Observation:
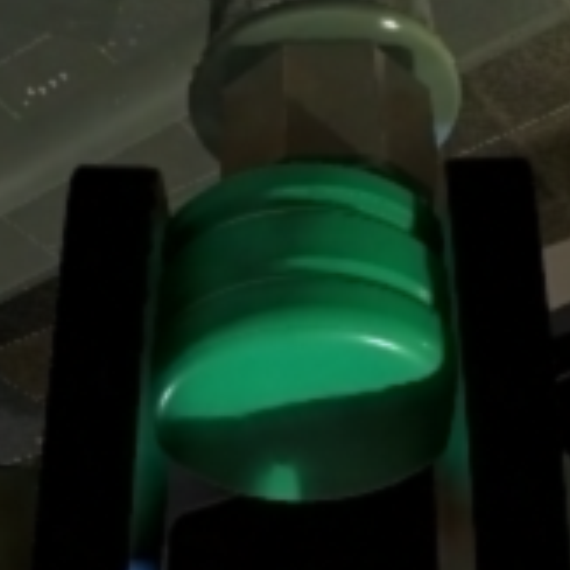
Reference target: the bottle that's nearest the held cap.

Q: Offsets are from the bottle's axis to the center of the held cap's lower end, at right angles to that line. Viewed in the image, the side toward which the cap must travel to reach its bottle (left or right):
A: Right
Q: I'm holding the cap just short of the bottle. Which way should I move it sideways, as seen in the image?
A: Right.
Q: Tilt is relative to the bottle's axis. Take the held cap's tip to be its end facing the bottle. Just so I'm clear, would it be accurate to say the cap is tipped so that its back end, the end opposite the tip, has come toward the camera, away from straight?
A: Yes
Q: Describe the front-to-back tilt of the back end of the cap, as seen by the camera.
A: Leaning toward the camera
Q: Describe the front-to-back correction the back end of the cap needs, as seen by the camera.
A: Leaning away from the camera
